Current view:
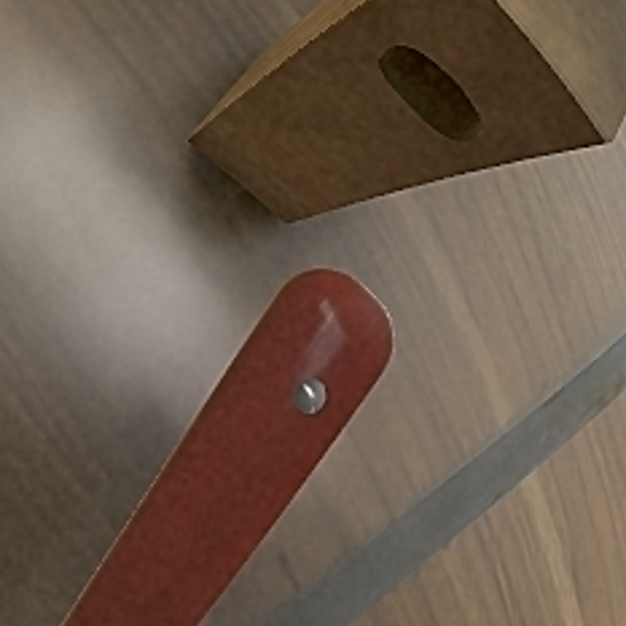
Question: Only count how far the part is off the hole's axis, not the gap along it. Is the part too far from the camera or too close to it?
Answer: Too far from the camera, by 1.2 mm.
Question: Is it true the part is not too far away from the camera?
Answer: No
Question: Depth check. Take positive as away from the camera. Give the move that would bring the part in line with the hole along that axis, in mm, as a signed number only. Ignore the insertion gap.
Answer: -1.2
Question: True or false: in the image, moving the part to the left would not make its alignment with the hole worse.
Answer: True
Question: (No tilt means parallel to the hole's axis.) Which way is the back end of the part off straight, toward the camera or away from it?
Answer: Away from the camera, by 4°.
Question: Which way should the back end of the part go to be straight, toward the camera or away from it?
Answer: Toward the camera, by 4°.
